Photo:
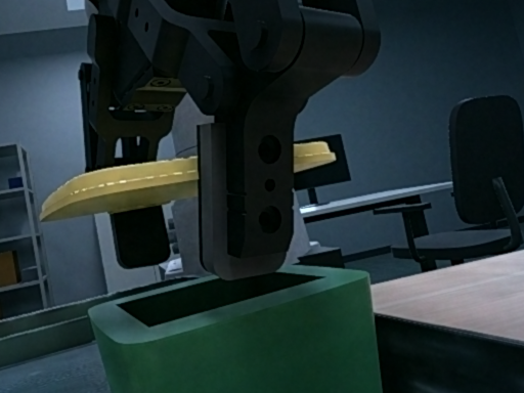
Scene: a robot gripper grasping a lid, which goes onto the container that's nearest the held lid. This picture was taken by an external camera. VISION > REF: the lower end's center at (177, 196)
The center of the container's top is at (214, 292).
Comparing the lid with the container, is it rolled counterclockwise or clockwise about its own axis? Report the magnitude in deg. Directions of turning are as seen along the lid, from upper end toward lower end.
counterclockwise, 8°
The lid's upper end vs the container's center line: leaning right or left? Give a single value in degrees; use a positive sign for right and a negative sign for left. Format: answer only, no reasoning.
0
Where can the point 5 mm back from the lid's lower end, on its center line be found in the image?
(174, 182)
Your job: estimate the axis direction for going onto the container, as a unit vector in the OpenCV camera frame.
[0.19, 0.98, -0.07]
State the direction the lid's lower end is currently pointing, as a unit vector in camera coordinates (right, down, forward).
[0.19, 0.98, -0.08]
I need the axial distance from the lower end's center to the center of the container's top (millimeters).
34.7 mm
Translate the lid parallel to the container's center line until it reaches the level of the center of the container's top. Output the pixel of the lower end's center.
(196, 297)
